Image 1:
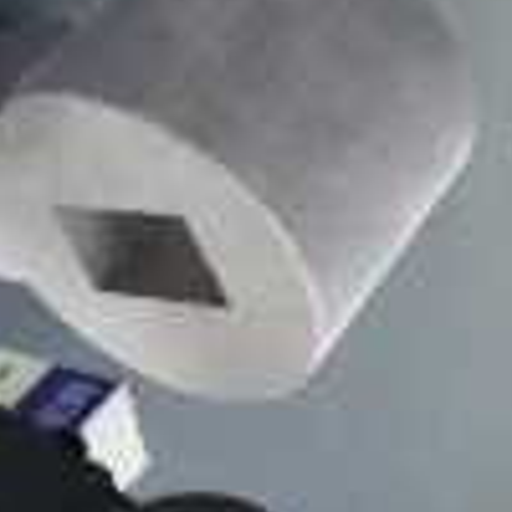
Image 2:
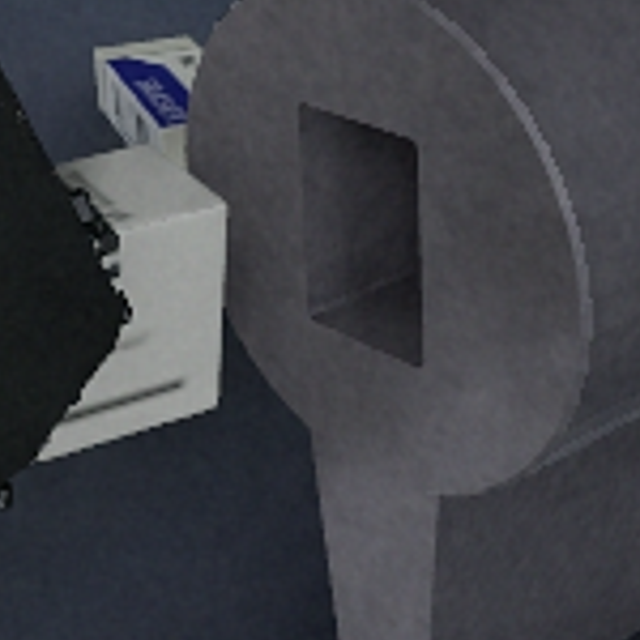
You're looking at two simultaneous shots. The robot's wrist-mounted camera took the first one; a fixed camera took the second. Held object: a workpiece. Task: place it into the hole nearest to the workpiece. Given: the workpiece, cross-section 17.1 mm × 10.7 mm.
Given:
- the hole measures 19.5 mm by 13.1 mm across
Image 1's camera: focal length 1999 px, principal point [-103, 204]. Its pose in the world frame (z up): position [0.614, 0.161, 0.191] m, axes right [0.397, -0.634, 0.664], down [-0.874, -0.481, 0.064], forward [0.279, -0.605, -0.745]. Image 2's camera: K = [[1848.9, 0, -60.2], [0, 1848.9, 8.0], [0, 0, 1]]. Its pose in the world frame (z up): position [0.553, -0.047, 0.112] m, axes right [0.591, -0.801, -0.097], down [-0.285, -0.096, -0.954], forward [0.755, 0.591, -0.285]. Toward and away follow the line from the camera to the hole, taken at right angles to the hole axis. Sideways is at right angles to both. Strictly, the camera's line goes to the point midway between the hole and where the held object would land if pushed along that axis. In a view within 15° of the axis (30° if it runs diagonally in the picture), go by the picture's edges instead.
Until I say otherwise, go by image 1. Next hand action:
Swing the workpiece's rear end 5 degrees right and 6 degrees farther from the camera, pivoting on its leading end. Twist it 8 degrees counterclockwise, as seen from its rear end. Shift the workpiece 4 mm left and 2 mm farther from the camera. Then slide it straight in.
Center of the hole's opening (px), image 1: [138, 255]
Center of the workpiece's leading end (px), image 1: [71, 403]
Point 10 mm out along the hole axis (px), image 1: [86, 318]
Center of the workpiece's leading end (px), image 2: [185, 273]
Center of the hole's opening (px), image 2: [359, 234]
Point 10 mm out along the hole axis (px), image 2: [266, 272]
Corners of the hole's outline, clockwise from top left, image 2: [297, 101], [417, 140], [424, 371], [307, 318]
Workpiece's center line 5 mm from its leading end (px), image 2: [126, 289]
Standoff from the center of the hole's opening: 20 mm
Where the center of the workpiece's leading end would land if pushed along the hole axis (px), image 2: [378, 196]
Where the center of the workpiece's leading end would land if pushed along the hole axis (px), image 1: [174, 274]
